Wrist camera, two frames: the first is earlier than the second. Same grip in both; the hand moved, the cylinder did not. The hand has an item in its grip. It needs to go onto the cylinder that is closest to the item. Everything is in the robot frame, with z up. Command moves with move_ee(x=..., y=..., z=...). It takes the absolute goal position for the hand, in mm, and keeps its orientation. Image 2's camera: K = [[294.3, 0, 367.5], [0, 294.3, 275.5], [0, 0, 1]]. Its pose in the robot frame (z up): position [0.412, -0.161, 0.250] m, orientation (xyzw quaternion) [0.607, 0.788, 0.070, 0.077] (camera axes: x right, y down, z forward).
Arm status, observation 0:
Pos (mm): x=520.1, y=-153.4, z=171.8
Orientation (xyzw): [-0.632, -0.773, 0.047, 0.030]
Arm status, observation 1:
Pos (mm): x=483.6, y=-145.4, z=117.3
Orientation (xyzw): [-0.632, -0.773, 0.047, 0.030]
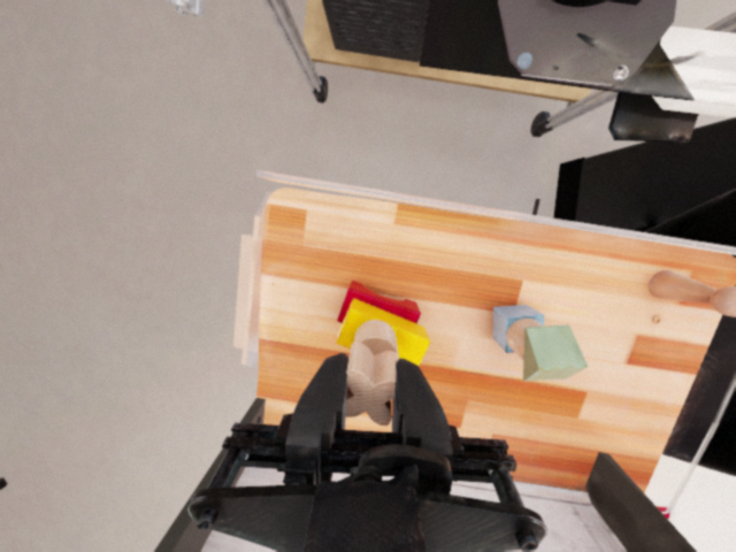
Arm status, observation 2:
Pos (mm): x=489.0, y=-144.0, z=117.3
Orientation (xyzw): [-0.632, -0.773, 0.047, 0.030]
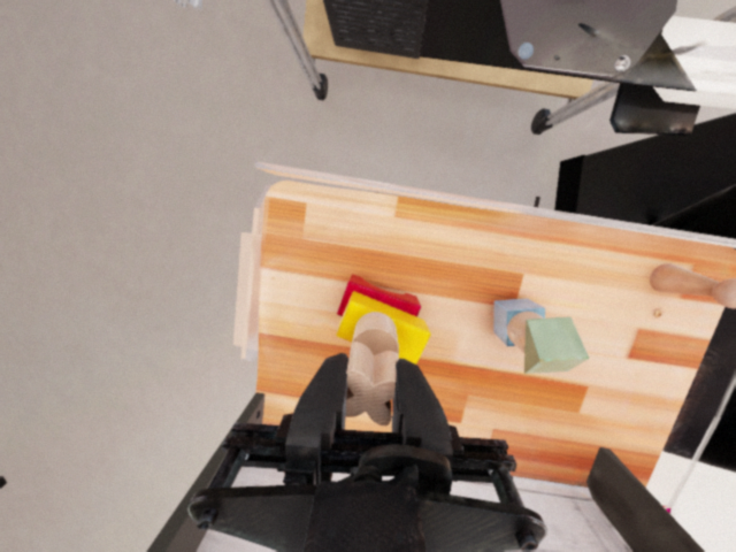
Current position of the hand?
x=489.0, y=-144.0, z=117.3
